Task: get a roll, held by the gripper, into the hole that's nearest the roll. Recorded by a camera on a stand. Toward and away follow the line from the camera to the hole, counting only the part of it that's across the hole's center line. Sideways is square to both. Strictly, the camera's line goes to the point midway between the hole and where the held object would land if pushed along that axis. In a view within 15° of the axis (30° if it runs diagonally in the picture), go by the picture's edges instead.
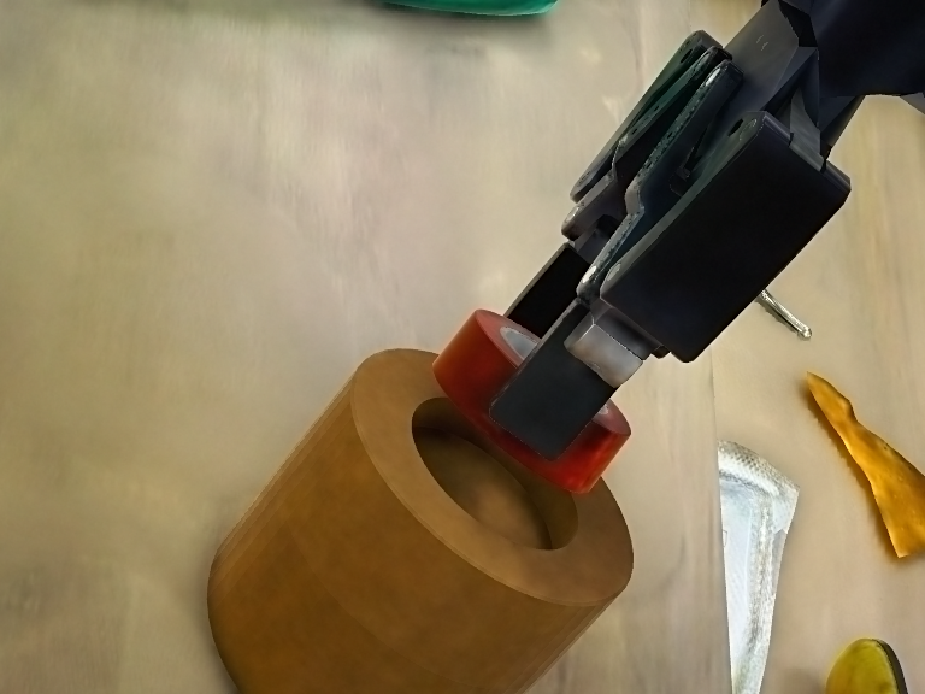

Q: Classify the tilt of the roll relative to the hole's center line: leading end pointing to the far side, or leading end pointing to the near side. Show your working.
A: If it were straight, the roll would be seen about 63° from end-on
It's seen about 78° from end-on
Its tail end leans 78 - 63 = 15° to the far side, so its leading end points to the near side
=> near side
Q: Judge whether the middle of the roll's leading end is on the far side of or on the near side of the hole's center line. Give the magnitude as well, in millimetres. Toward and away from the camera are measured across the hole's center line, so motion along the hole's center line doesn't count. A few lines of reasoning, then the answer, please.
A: Leading end at [510, 427], hole at [496, 471]
Gap along the axis ≈ 10.2 mm
Pushed straight in, it lands at [487, 453]
Its miss has a component of 7.9 px to the far side
Scale that way ≈ 1.79 px/mm
Offset = 7.9 / 1.79 = 4.4 mm
=> 4.4 mm to the far side
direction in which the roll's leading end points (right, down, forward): [-0.62, 0.76, 0.20]
